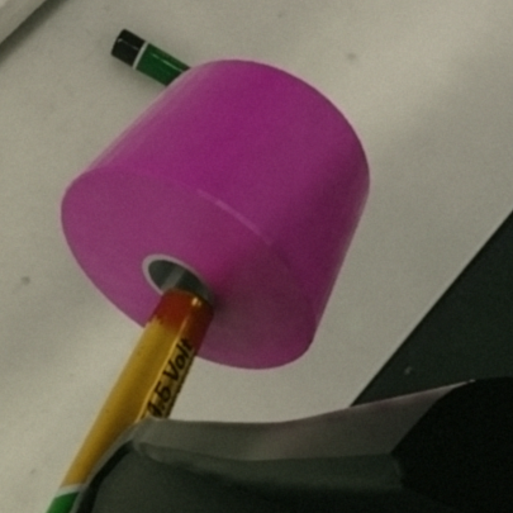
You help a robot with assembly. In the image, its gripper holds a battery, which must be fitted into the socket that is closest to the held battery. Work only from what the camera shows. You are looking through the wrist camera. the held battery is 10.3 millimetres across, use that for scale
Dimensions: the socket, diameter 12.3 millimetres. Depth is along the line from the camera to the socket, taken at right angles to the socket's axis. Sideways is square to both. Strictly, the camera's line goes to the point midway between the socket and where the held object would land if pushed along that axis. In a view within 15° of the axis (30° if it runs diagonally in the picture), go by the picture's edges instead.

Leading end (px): [189, 303]
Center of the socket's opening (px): [177, 283]
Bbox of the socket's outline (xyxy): [148, 259, 207, 305]
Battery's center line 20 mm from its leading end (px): [139, 405]
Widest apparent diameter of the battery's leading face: 56 px
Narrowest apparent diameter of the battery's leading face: 27 px
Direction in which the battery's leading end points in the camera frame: [0.35, -0.68, 0.64]
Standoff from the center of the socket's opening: 0.0012 m
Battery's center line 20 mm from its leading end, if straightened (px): [129, 400]
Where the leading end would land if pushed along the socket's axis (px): [192, 298]

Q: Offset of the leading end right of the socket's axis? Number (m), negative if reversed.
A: 0.0039

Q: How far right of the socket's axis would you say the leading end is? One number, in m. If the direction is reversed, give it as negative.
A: 0.0039

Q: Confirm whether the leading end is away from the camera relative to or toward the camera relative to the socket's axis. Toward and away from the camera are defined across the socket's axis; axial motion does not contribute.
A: Away
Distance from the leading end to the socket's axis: 0.0042 m
